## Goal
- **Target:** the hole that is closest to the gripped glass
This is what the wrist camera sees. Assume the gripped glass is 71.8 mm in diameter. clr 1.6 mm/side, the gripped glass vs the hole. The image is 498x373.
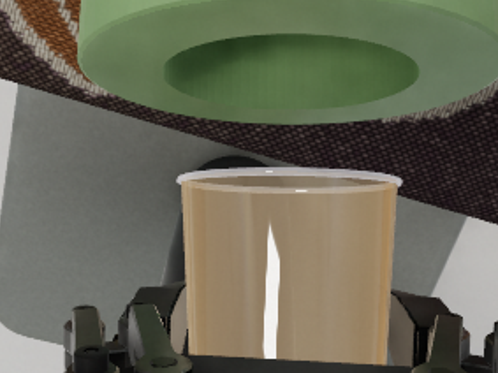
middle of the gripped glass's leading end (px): [288, 178]
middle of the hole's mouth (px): [289, 78]
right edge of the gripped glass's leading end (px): [400, 180]
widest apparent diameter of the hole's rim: 257 px
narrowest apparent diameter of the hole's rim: 76 px
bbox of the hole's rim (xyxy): [162, 33, 419, 109]
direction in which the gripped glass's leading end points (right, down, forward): [0.02, -0.99, 0.14]
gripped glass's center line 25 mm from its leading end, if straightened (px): [287, 257]
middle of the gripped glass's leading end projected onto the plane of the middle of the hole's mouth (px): [288, 99]

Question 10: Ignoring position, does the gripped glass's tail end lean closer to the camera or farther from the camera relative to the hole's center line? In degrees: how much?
3° farther

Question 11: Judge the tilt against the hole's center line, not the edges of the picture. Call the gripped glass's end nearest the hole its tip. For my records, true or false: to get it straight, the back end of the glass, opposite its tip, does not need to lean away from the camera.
True

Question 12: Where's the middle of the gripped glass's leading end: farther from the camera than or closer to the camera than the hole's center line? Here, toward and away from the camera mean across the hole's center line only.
farther

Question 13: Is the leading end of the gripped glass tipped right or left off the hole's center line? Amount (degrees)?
0°

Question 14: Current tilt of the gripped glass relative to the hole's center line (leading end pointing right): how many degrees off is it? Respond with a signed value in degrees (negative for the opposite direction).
0
